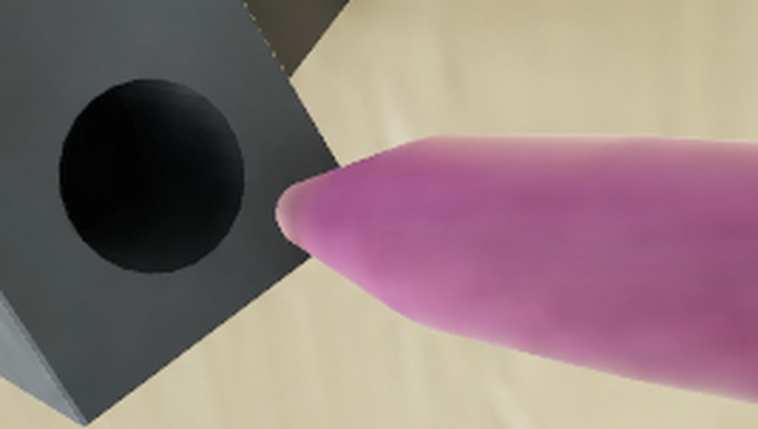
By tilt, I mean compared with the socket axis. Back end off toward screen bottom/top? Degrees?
Toward screen top, 4.1°
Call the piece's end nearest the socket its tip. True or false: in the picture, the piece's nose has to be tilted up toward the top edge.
True
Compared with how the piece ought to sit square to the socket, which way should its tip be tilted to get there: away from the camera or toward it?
Away from the camera
